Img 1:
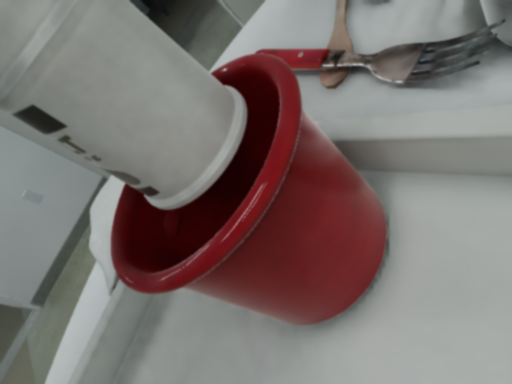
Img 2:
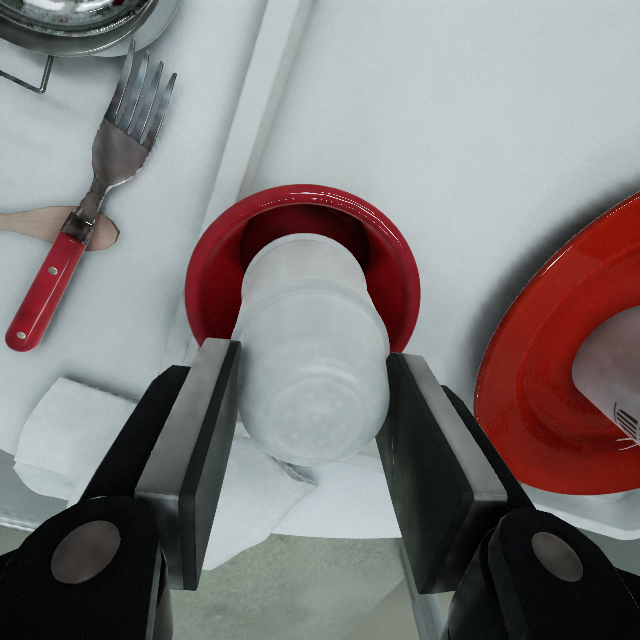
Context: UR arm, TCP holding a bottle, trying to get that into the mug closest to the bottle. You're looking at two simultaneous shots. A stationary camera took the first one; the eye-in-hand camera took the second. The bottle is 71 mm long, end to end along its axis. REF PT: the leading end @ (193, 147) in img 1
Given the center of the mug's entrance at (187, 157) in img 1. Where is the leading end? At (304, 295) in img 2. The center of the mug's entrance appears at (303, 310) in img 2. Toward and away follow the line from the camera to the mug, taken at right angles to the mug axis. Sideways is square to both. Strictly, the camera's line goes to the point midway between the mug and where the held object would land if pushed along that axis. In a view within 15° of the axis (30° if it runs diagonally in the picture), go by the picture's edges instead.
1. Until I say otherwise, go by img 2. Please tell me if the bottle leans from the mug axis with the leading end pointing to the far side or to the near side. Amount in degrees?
far side, 4°

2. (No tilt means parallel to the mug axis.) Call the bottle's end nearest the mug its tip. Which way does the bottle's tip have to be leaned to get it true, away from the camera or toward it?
Toward

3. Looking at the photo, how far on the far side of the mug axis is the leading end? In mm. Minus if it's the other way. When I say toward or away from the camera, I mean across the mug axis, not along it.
-7.4

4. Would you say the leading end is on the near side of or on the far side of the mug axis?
near side

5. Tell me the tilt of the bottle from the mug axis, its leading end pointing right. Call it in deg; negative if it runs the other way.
-1
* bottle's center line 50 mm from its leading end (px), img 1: (33, 29)
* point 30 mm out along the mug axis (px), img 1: (106, 105)
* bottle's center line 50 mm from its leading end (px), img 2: (311, 363)
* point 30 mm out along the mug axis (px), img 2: (304, 351)
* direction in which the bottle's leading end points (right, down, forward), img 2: [-0.07, -0.39, 0.92]
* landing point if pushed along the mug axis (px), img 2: (304, 292)
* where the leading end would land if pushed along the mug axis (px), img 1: (200, 151)
